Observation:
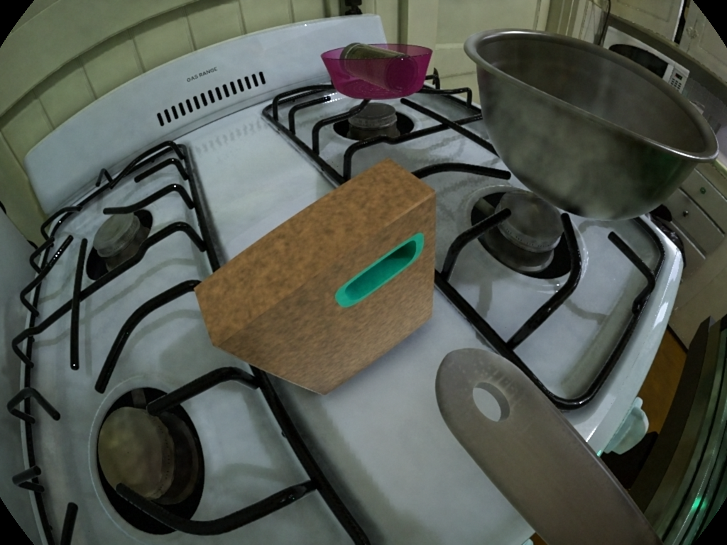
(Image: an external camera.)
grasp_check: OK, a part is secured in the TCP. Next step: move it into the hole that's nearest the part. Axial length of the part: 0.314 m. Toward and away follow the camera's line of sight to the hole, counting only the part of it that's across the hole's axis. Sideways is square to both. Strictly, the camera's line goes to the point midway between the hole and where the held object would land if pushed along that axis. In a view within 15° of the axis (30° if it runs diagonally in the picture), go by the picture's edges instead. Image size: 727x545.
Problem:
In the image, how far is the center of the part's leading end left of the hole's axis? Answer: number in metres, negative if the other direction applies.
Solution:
0.0025
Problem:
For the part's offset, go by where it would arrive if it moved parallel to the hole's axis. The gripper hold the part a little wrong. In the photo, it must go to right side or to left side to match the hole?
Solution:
Right side
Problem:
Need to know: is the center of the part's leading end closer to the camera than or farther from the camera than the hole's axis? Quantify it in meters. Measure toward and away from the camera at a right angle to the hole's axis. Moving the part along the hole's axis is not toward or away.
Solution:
0.0044 m farther
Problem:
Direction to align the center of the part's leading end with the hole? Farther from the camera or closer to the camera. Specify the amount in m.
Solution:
0.0044 m closer
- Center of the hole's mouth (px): (382, 271)
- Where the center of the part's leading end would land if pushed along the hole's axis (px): (381, 282)
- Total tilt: 1 degree
